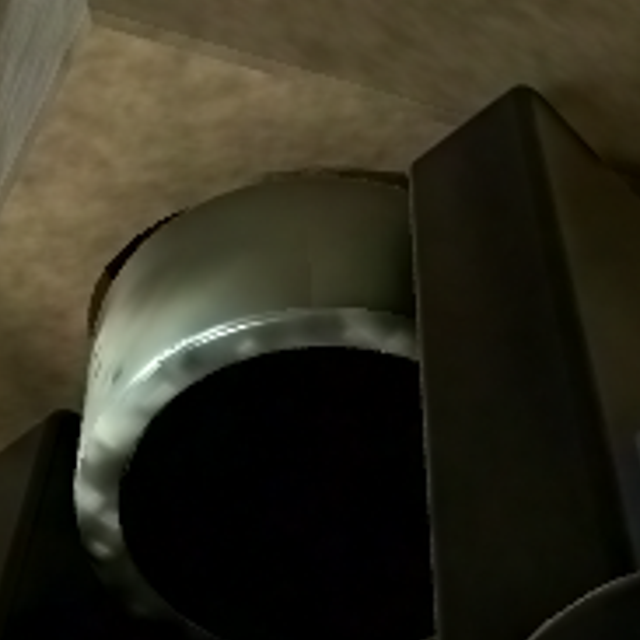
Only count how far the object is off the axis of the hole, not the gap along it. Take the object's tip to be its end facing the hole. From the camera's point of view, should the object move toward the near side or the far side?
Toward the far side.
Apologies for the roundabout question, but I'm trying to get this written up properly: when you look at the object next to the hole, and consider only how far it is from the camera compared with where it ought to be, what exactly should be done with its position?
Move it farther from the camera
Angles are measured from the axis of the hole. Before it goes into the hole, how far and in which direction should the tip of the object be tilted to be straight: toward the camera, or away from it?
16° toward the camera
